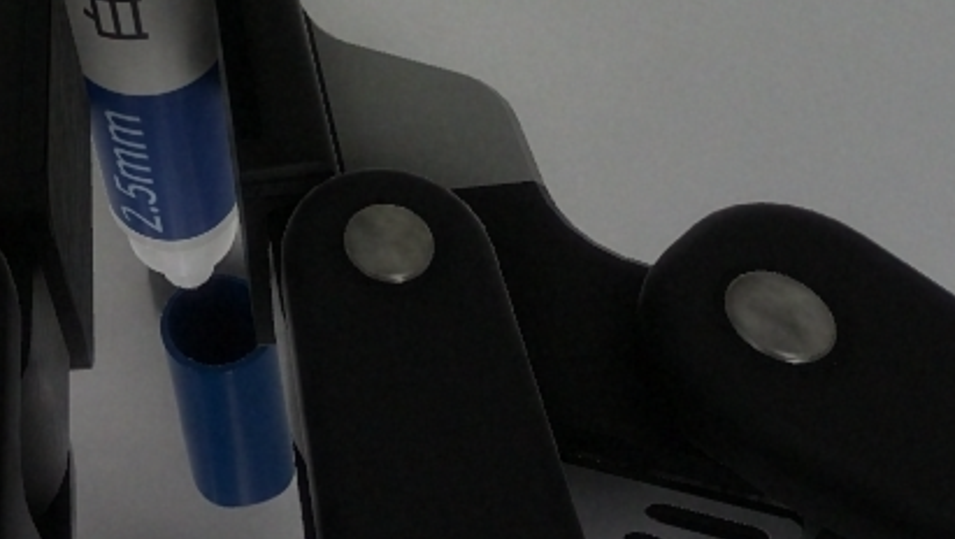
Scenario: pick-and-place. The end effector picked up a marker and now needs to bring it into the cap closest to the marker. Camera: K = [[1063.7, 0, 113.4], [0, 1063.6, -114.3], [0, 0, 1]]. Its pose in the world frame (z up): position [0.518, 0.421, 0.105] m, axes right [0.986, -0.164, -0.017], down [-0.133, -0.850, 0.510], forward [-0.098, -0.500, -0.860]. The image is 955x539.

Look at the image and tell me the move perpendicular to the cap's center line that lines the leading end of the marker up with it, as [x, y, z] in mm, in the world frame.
[2.1, 0.0, -3.9]
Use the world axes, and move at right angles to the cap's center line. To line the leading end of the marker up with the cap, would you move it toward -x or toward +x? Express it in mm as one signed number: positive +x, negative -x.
2
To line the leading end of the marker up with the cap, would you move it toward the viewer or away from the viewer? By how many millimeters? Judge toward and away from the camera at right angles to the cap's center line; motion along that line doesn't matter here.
away, 4 mm
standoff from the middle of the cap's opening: 13 mm
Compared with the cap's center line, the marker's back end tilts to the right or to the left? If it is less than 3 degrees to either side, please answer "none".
none
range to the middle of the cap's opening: 16.1 cm
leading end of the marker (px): (191, 283)
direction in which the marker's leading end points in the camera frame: [0.13, 0.71, 0.69]
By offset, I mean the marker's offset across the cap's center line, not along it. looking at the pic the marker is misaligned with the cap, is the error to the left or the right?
to the left
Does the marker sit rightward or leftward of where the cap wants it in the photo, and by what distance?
Leftward, 2 mm
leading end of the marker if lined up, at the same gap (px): (205, 257)
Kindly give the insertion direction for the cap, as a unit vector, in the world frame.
[0.00, -1.00, 0.00]
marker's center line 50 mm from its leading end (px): (151, 54)
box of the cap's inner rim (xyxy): [168, 279, 266, 364]
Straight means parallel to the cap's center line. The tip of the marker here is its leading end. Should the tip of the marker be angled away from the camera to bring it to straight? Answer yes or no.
no
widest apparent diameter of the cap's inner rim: 99 px
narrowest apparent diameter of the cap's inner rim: 84 px
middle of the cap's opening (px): (216, 320)
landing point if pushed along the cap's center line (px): (203, 345)
